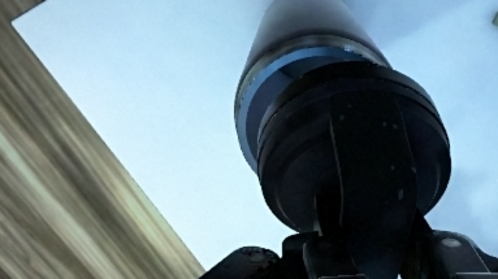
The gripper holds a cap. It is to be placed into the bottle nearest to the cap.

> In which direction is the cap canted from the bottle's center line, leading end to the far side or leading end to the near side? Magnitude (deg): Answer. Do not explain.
15.9° to the near side
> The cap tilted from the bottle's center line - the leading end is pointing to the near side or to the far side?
Near side
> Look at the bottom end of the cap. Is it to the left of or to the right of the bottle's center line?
Right
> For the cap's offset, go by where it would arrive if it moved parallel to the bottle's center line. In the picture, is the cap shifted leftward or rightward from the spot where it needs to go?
It's shifted rightward.
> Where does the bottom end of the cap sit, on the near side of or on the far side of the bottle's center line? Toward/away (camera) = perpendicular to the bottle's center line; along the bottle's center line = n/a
Near side
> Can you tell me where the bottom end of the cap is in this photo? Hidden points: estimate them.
[346, 130]
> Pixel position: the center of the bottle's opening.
[321, 129]
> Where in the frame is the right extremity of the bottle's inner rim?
[396, 114]
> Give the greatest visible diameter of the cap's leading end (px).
160
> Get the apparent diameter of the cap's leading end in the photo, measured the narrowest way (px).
122
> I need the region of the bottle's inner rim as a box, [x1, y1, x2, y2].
[245, 55, 396, 194]
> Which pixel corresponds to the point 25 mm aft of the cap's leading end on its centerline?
[353, 169]
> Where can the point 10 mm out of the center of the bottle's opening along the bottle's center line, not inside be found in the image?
[322, 138]
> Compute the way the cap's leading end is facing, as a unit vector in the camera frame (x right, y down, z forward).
[-0.05, -0.65, 0.76]
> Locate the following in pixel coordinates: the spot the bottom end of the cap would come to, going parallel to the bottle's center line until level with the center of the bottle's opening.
[343, 120]
